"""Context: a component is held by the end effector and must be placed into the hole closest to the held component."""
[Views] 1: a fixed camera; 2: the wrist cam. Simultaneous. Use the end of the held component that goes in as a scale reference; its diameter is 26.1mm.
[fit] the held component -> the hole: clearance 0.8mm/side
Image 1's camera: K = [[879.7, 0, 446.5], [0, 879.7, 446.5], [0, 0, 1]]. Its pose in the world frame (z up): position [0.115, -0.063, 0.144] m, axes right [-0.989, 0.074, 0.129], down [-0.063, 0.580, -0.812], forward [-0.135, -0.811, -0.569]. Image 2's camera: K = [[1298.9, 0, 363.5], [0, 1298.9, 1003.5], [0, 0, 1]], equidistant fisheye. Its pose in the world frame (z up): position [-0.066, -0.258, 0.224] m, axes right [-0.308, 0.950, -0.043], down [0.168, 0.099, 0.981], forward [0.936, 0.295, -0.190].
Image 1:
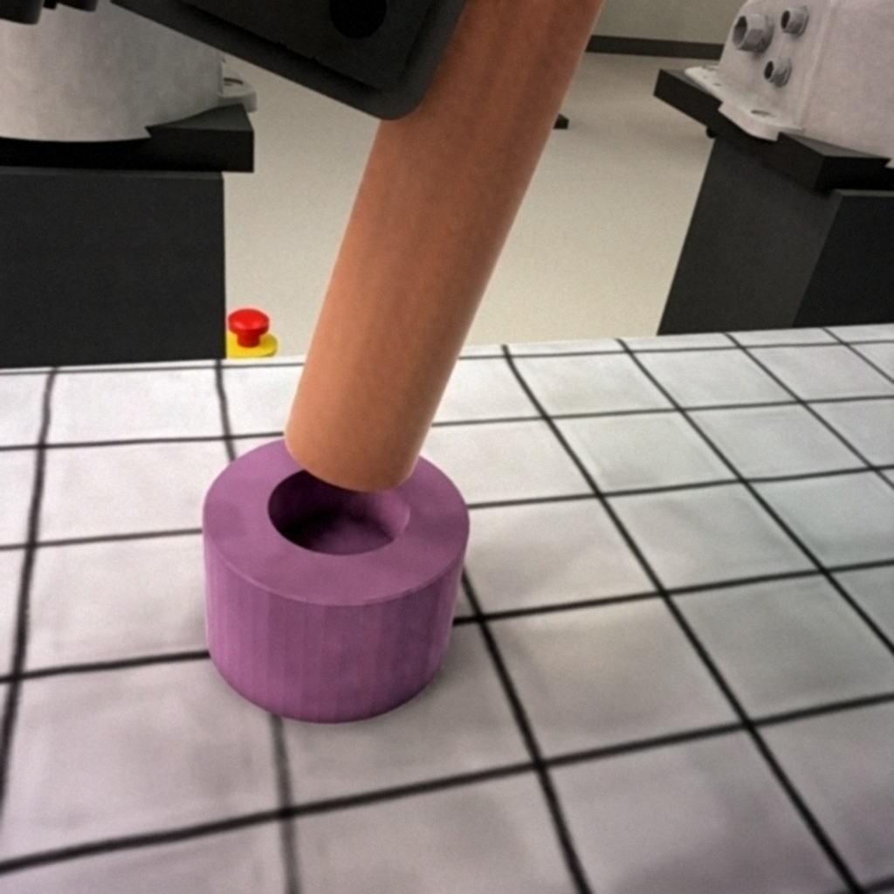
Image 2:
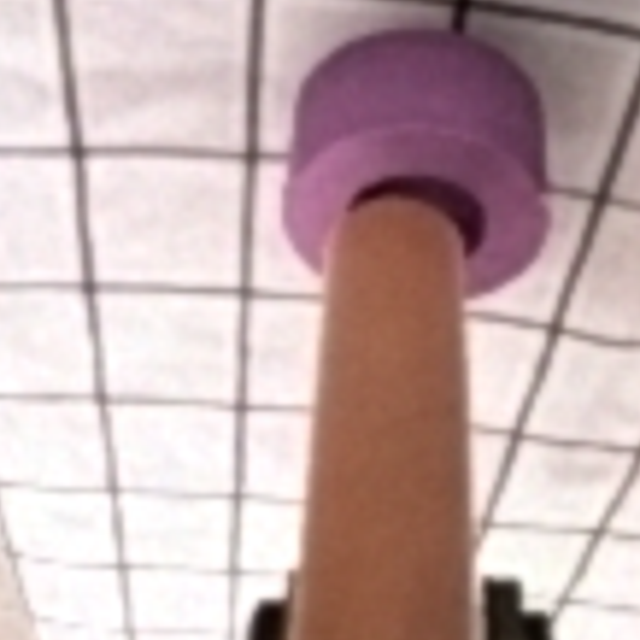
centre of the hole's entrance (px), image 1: (339, 507)
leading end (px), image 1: (347, 455)
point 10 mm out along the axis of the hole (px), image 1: (342, 466)
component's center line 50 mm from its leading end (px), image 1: (432, 214)
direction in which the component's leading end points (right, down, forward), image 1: [-0.34, 0.81, 0.47]
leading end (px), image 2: (394, 249)
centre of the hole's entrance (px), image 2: (415, 224)
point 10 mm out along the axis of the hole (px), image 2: (414, 259)
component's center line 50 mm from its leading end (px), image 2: (388, 408)
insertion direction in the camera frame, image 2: [0.04, -0.98, 0.19]
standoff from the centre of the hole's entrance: 9.6 mm
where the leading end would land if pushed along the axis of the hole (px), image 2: (396, 216)
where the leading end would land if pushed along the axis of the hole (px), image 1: (344, 493)
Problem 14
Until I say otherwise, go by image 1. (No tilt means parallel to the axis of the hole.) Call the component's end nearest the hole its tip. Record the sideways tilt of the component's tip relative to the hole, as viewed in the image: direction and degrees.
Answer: Left, 13°
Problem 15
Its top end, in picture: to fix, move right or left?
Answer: left
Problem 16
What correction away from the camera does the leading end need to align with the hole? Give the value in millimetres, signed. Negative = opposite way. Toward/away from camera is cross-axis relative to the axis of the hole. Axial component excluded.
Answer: -4.3
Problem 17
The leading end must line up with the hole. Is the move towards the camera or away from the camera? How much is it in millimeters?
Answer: towards, 4.3 mm
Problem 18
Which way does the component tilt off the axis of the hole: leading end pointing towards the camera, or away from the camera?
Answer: towards
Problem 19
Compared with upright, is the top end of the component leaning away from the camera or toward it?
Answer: away
